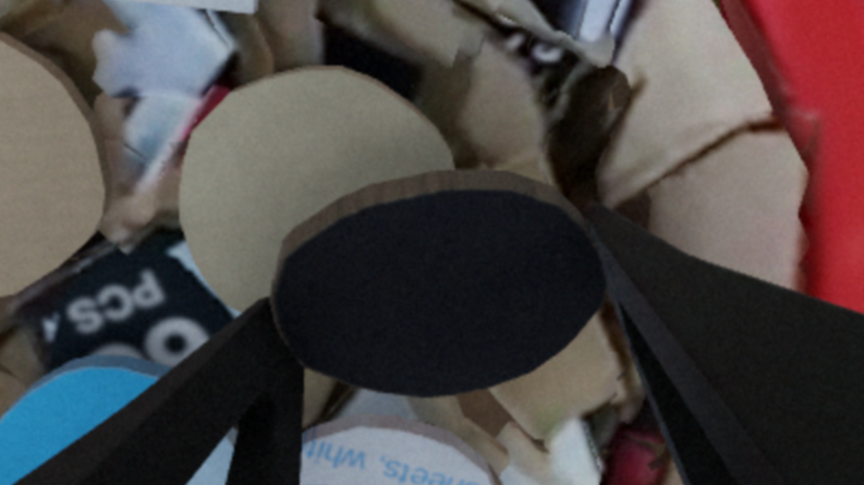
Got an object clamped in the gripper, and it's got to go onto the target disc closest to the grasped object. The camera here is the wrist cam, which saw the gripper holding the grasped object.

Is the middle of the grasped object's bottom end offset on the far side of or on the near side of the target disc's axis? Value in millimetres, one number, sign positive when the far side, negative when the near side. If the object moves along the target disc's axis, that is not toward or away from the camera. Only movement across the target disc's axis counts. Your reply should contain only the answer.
-4.3
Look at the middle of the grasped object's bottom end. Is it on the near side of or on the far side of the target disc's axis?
near side
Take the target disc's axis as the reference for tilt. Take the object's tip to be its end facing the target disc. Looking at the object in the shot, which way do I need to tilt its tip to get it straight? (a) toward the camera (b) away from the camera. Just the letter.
b
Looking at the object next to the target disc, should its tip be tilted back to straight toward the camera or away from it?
Its tip should be tilted back away from the camera.
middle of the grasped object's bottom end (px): [439, 284]
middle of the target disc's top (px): [318, 208]
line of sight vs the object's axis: 54°
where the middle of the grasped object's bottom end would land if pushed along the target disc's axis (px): [434, 202]
